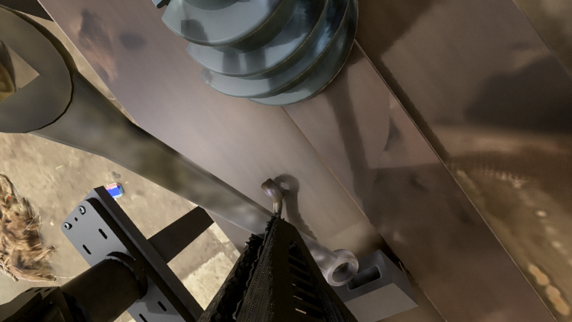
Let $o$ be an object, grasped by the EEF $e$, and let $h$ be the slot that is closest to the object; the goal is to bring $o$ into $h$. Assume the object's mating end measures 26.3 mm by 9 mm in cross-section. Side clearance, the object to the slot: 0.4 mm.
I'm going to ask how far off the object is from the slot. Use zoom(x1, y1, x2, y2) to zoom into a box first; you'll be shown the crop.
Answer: zoom(280, 180, 410, 310)
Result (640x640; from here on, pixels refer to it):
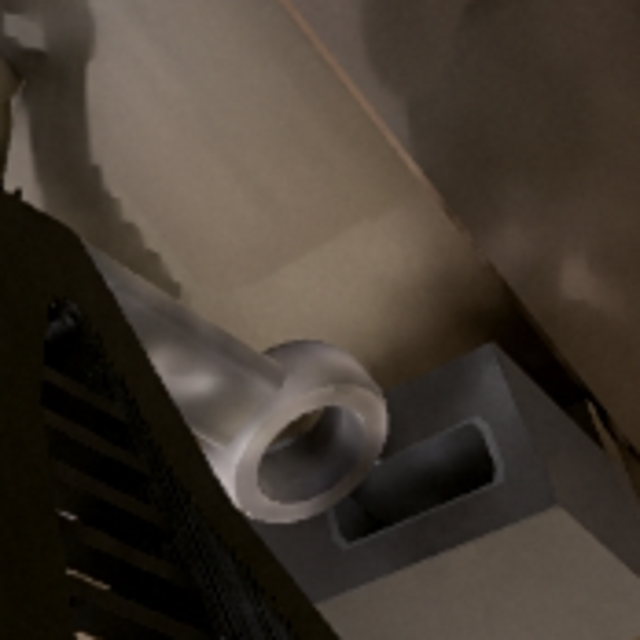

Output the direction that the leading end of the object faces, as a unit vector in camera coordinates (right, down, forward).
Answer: [0.69, 0.55, 0.47]

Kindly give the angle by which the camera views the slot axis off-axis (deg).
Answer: 35.9

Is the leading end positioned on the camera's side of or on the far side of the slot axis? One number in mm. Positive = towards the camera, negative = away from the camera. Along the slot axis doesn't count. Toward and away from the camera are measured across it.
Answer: 1

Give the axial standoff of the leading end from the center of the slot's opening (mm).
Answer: 15

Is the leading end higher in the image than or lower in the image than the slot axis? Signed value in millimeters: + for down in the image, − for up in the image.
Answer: 3

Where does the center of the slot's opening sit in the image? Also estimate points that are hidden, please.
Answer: (409, 483)

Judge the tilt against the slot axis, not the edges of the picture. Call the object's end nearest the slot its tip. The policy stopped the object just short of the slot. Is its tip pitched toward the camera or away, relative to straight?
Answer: Its tip is pitched away from the camera.

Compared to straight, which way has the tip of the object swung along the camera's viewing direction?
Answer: Away from the camera

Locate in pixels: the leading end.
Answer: (346, 459)

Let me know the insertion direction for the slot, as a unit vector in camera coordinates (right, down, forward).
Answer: [0.65, 0.64, 0.40]

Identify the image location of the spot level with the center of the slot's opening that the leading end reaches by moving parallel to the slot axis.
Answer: (401, 504)

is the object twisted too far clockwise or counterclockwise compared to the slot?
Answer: counterclockwise

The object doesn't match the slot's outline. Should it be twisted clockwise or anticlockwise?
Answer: clockwise
